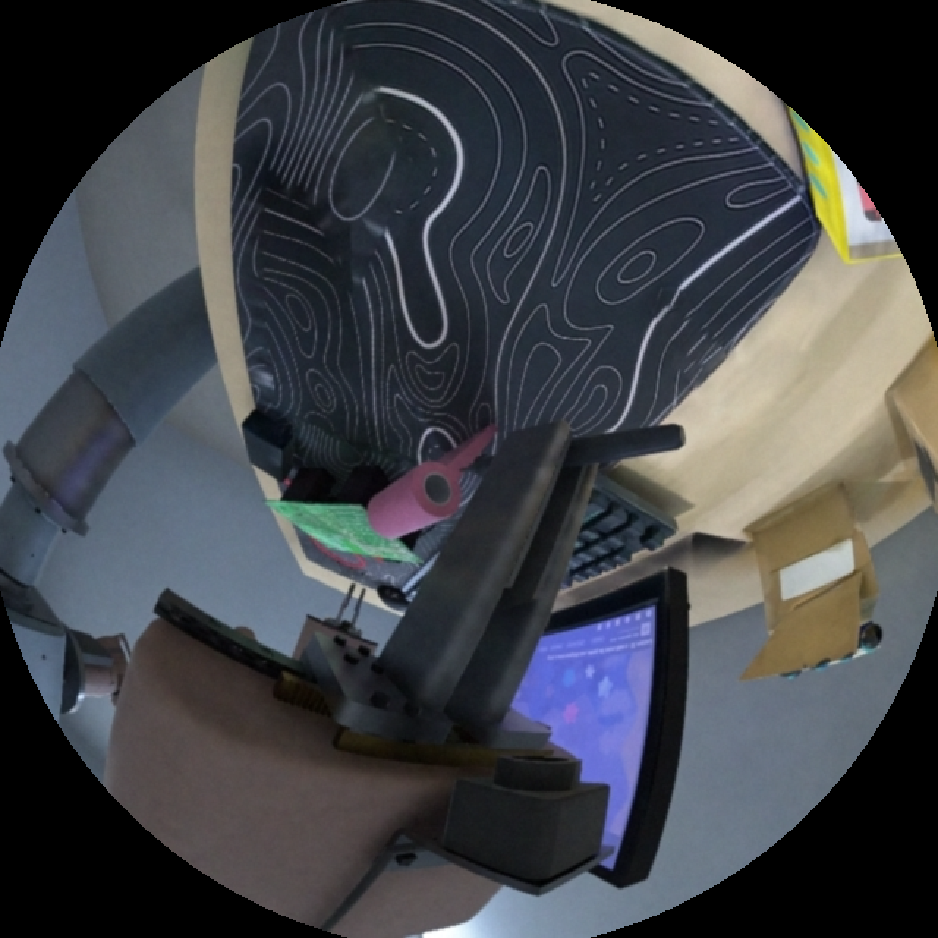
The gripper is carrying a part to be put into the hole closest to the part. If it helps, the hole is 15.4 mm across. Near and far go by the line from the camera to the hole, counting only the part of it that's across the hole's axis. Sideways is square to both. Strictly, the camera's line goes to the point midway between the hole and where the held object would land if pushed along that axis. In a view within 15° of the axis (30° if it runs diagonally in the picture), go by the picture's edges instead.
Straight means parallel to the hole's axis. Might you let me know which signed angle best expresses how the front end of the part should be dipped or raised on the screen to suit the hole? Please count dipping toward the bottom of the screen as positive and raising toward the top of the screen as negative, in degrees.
+12°

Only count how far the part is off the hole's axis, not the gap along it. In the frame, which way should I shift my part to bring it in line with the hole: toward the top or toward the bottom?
bottom

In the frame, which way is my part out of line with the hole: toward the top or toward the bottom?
top

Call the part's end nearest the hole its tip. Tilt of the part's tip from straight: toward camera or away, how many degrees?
Away, 12°
